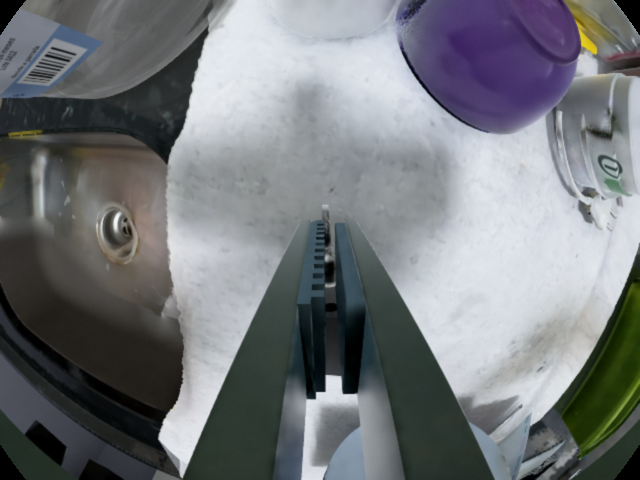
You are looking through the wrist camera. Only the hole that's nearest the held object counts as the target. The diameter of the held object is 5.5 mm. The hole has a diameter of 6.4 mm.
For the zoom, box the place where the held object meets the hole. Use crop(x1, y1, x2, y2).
crop(250, 170, 400, 320)
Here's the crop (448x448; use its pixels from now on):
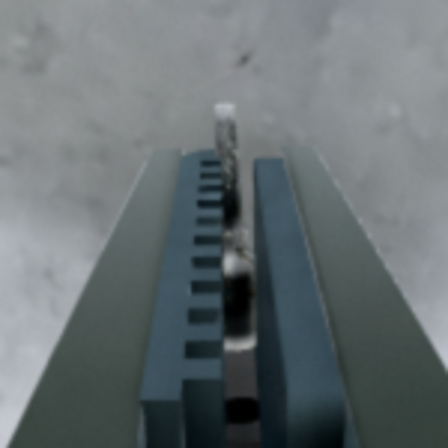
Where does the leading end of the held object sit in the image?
(236, 345)
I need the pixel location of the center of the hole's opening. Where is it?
(241, 410)
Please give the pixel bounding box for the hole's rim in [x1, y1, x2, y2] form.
[213, 397, 268, 424]
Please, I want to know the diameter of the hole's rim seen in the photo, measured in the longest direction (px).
55 px
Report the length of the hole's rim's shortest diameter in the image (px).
27 px
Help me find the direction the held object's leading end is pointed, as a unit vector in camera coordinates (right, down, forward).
[0.05, 0.95, 0.30]
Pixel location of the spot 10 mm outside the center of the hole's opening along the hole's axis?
(237, 333)
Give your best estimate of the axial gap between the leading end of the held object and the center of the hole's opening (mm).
9 mm
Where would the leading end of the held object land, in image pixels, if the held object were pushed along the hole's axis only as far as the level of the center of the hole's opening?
(239, 418)
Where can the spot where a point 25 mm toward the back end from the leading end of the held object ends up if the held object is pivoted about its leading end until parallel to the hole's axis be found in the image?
(224, 120)
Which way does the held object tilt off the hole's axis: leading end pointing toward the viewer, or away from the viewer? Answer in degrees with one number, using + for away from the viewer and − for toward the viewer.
3
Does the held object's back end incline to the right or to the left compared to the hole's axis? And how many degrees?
0 deg
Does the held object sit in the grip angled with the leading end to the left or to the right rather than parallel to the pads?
Right
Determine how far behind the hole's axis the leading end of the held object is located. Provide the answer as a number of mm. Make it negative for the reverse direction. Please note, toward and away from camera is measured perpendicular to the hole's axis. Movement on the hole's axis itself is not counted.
-2
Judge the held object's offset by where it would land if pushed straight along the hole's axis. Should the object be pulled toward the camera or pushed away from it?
pushed
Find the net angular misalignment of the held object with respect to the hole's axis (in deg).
3 deg
